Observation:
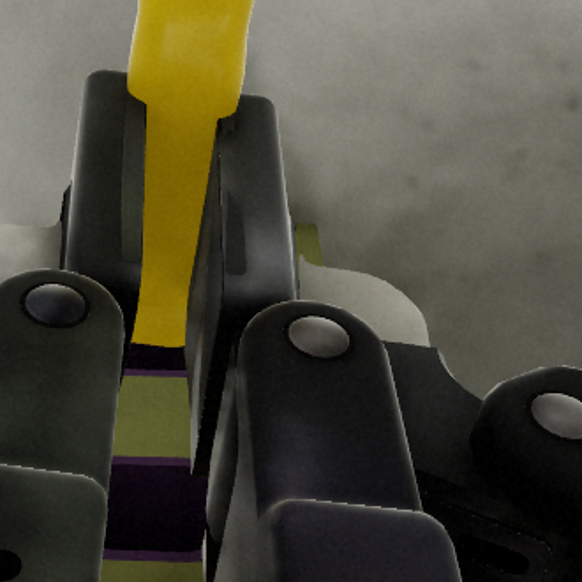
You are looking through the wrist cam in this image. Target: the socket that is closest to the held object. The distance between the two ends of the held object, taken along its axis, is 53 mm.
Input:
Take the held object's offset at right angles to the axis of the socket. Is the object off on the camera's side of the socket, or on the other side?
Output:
the other side

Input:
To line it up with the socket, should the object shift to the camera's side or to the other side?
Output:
the camera's side

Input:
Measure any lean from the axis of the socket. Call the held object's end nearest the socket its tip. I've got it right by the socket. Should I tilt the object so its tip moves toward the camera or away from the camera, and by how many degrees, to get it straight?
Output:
Tip toward the camera, 9.4°

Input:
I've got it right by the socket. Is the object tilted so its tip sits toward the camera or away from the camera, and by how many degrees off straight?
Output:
Tip away from the camera, 9.4°

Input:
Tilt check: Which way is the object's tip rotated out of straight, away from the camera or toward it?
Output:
The tip is rotated 9.4° away from the camera.

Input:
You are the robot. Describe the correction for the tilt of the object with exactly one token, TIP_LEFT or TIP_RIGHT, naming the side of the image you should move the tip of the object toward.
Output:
TIP_RIGHT

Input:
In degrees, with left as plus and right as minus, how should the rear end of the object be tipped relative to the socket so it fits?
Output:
+6.2°
